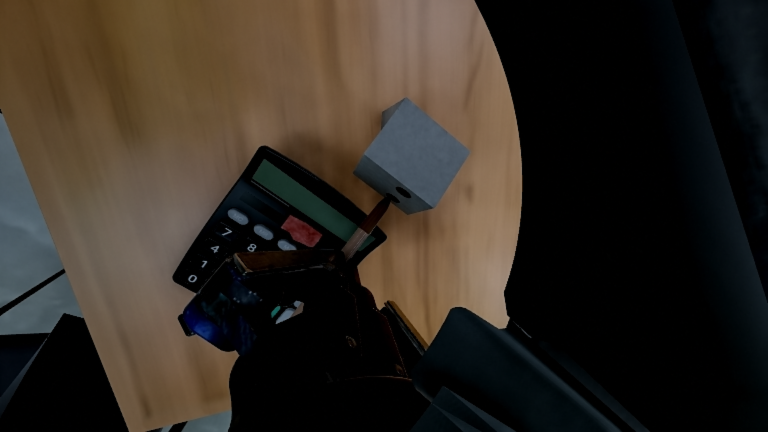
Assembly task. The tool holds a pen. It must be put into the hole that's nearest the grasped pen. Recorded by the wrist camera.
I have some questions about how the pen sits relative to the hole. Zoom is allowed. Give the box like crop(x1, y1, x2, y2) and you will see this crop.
crop(330, 170, 430, 270)
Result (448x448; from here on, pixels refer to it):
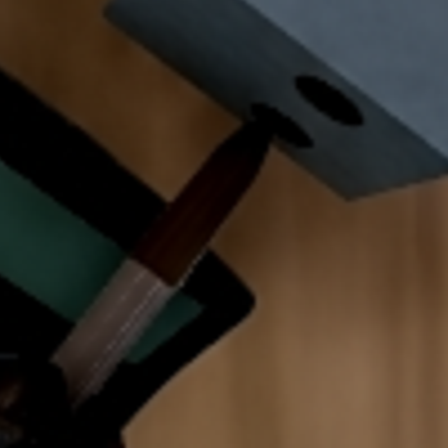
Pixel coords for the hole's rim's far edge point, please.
x=275, y=134
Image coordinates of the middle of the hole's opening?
x=281, y=125
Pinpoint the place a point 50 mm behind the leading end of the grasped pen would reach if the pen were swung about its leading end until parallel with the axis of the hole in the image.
x=104, y=356
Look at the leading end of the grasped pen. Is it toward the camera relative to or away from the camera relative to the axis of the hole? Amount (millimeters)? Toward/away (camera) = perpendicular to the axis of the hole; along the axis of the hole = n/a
Can't tell exactly from this view: somewhere between 8.0 mm toward and 4.0 mm away. I'd look again from closer, or from another side.
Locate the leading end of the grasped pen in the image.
x=269, y=117
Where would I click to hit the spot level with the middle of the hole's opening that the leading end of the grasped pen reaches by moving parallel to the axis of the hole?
x=272, y=114
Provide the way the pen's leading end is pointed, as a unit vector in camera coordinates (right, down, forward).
[0.60, -0.79, 0.16]
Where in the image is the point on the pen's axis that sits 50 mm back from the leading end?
x=93, y=349
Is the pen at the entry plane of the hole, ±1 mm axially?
yes
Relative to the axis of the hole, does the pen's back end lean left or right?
left
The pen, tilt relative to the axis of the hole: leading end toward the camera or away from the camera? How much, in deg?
toward, 4°
